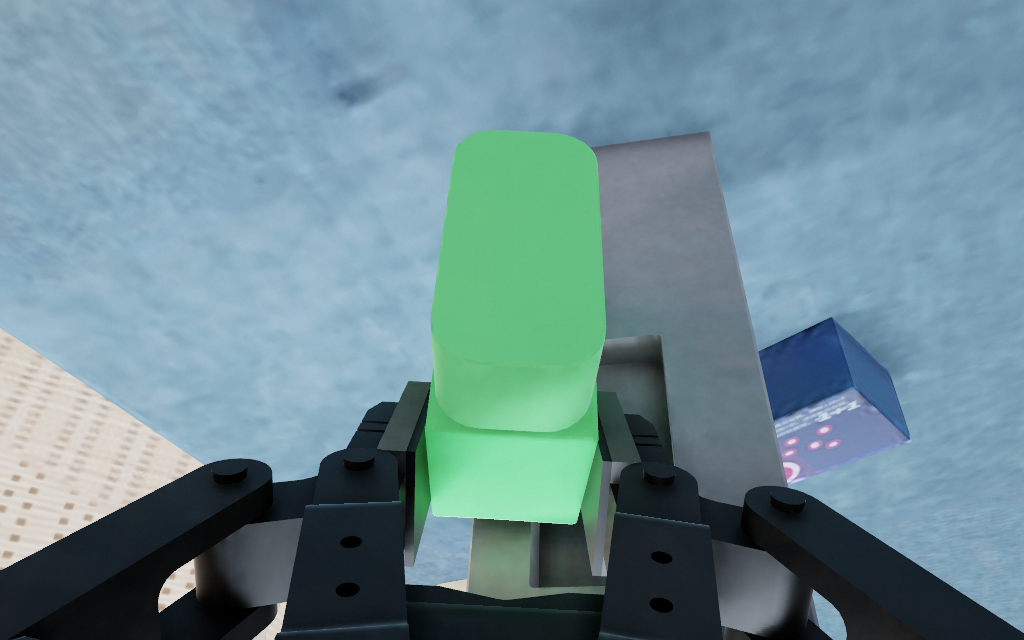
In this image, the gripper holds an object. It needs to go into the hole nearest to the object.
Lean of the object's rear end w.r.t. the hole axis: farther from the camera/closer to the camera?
closer
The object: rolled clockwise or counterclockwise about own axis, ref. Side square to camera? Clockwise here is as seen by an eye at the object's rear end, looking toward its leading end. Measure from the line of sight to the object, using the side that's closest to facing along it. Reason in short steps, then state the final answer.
Across its leading end, its midline runs from (446, 394) to (575, 402)
Square to the camera, that would run from (446, 393) to (575, 404)
So it's rolled about 2° counterclockwise
=> counterclockwise
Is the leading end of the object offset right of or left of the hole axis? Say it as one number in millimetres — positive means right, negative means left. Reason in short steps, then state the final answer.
Leading end at (511, 398), hole at (601, 447)
Gap along the axis ≈ 4.9 mm
Pushed straight in, it lands at (514, 409)
Its miss has a component of 73.1 px left
Scale that way ≈ 4.19 px/mm
Offset = 73.1 / 4.19 = 17.4 mm
=> -17.4
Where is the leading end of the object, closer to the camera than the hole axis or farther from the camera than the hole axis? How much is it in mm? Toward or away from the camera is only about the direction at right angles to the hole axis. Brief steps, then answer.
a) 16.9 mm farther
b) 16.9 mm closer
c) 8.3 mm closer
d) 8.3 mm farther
Leading end at (511, 398), hole at (601, 447)
Gap along the axis ≈ 4.9 mm
Pushed straight in, it lands at (514, 409)
Its miss has a component of 60.1 px farther from the camera
Scale that way ≈ 3.56 px/mm
Offset = 60.1 / 3.56 = 16.9 mm
=> a
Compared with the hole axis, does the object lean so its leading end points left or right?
left
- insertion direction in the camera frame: [0.20, 0.64, 0.74]
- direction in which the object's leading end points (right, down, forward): [-0.05, 0.63, 0.77]
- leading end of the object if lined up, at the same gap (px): (599, 436)
